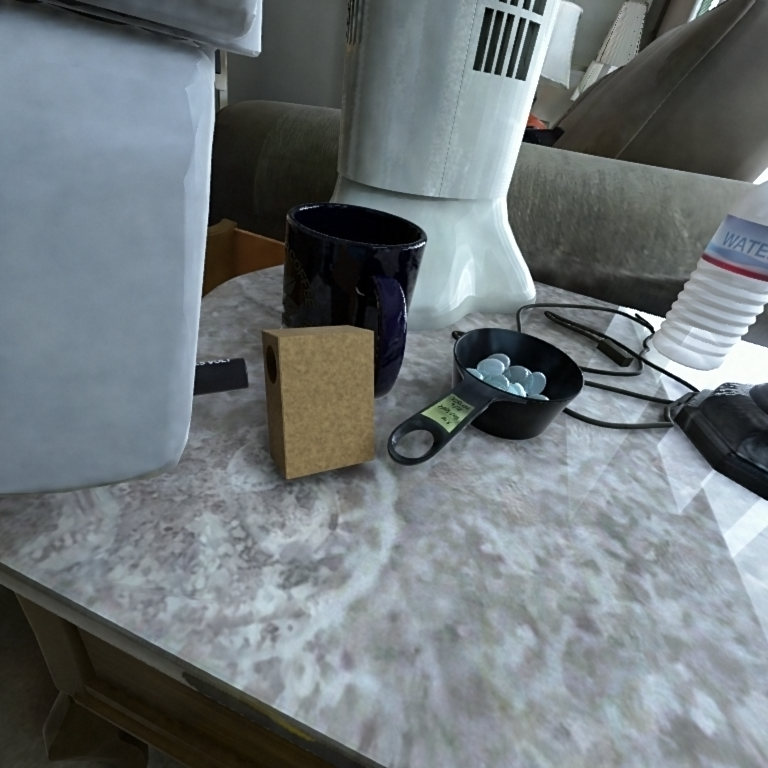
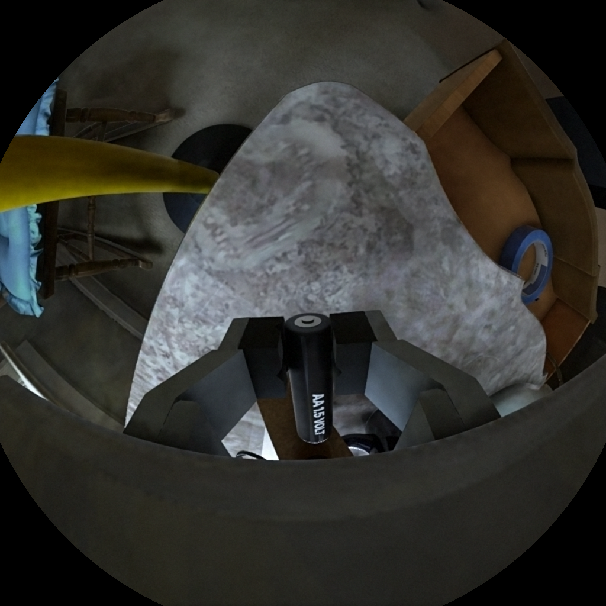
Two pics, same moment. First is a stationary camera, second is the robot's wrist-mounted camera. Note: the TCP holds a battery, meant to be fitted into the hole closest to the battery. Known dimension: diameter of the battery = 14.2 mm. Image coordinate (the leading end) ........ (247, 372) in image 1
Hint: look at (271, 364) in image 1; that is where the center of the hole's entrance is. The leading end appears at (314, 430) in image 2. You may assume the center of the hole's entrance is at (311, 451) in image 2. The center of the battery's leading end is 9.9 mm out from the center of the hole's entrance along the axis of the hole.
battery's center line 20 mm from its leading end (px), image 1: (198, 379)
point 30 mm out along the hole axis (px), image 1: (198, 371)
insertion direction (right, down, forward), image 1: [0.88, -0.12, 0.47]
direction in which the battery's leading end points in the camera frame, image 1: [0.92, -0.14, 0.36]
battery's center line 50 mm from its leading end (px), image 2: (307, 319)
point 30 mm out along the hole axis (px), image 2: (300, 412)
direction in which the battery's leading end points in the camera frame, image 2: [0.07, 0.93, 0.35]
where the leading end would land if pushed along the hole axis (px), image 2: (317, 441)
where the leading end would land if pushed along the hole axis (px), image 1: (269, 370)
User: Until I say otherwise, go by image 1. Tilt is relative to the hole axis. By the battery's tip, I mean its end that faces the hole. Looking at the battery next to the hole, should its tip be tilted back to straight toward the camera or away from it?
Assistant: Its tip should be tilted back away from the camera.
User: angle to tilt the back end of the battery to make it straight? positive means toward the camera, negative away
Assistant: +7°
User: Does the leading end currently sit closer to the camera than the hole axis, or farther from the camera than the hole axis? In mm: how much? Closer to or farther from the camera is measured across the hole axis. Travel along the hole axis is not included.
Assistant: farther, 5.1 mm
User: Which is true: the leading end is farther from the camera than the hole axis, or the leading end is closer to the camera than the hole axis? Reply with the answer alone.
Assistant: farther
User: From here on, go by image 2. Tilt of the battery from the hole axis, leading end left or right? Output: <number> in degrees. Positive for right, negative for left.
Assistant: -6
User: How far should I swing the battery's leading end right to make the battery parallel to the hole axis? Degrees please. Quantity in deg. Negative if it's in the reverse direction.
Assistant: 6
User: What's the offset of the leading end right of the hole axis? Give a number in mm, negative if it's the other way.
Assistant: 3.6
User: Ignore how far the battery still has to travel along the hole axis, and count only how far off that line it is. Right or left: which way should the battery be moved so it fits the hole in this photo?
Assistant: left
